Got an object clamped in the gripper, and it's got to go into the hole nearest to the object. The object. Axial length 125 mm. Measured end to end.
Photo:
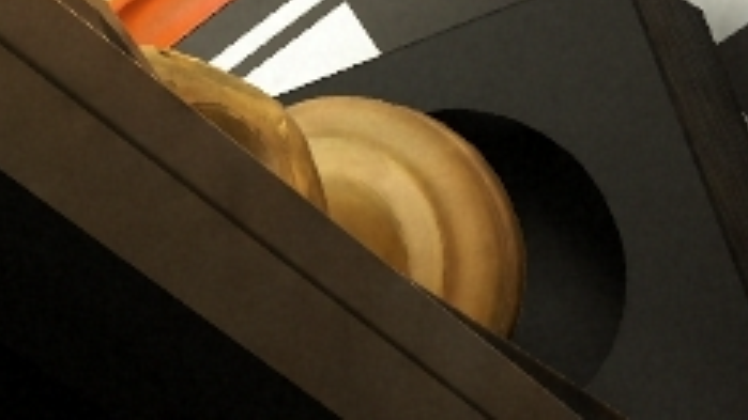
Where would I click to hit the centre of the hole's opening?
[460, 269]

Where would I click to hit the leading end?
[364, 266]

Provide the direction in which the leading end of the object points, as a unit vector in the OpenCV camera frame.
[0.53, 0.21, 0.82]

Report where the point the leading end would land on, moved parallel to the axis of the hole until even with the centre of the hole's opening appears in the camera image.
[461, 269]
